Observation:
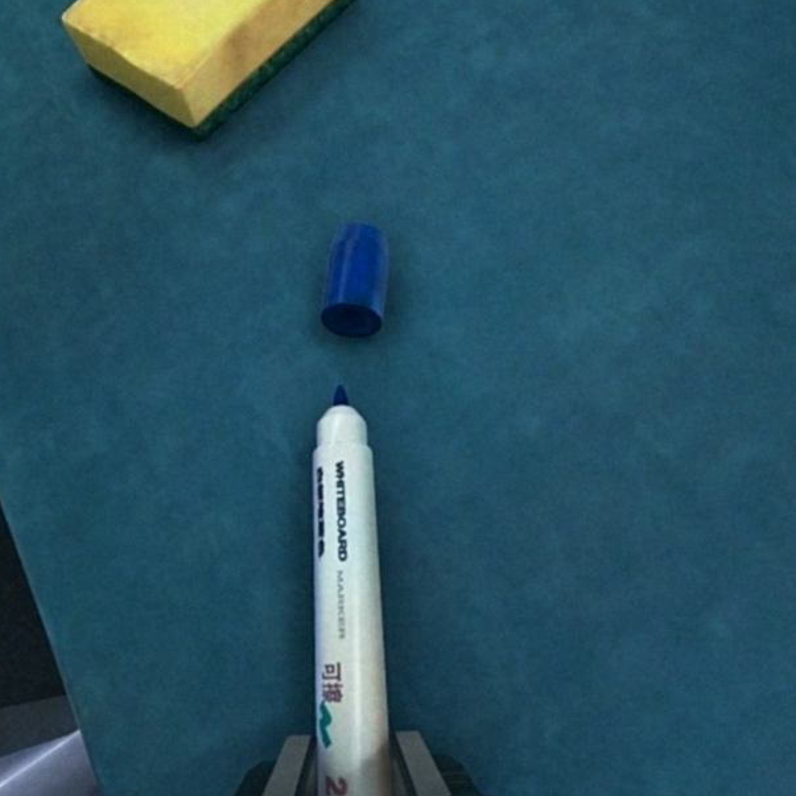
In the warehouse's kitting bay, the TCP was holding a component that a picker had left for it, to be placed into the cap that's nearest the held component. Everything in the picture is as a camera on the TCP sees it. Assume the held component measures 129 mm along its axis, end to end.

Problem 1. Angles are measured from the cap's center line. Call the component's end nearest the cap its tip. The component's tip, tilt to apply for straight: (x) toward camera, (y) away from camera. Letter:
x

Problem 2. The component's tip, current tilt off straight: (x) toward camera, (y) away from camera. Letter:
y

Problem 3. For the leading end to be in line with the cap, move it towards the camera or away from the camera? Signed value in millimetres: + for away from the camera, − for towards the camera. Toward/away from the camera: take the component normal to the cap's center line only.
+8

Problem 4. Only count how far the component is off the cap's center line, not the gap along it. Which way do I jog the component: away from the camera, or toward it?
away

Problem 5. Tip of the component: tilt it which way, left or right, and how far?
8° to the right

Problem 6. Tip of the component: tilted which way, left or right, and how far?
8° to the left

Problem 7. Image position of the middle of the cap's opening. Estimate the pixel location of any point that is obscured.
(351, 322)

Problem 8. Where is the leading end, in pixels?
(340, 387)

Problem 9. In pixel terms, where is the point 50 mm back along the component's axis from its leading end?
(346, 566)

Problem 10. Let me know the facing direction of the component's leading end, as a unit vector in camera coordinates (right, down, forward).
[-0.04, -0.93, 0.36]

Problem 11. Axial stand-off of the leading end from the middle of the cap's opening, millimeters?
26 mm

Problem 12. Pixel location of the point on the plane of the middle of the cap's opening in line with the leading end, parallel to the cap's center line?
(349, 306)

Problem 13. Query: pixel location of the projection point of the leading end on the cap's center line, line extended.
(341, 399)
